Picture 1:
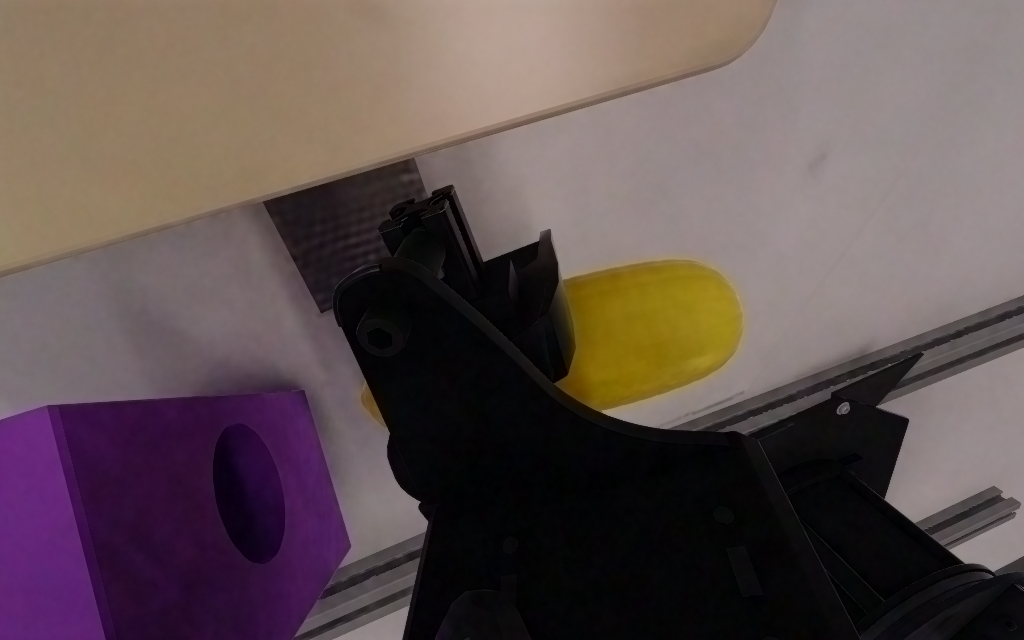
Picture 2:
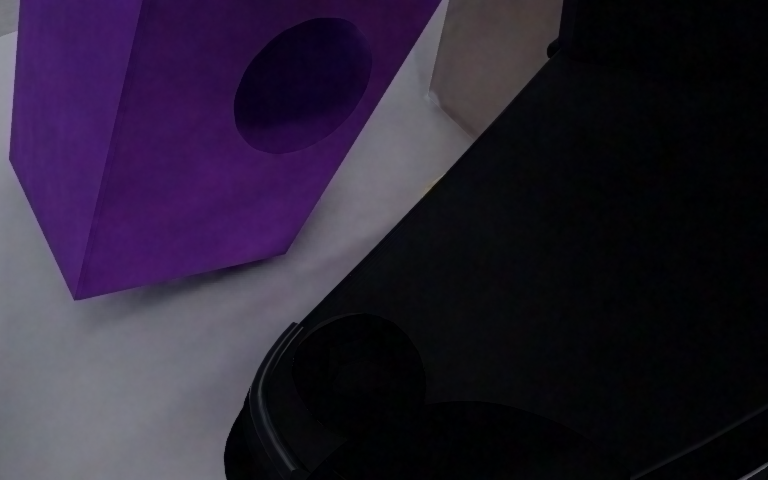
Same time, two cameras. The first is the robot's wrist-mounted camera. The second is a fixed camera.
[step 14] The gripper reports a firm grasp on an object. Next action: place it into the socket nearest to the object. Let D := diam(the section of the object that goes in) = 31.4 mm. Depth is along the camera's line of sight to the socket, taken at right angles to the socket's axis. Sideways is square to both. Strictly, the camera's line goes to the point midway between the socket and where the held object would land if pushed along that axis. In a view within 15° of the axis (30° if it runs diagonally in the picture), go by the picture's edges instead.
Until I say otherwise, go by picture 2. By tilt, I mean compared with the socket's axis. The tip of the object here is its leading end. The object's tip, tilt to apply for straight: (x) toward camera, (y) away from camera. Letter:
x
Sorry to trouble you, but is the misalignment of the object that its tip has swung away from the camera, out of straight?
Yes
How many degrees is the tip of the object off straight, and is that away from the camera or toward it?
12°, away from the camera
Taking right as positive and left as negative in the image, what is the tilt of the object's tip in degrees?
-13°
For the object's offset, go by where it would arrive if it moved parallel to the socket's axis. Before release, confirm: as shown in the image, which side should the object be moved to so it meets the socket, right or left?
Left
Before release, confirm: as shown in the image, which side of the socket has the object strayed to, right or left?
Right
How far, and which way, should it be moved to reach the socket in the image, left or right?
5.6 mm left
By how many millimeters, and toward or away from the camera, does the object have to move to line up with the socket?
11.0 mm toward the camera.
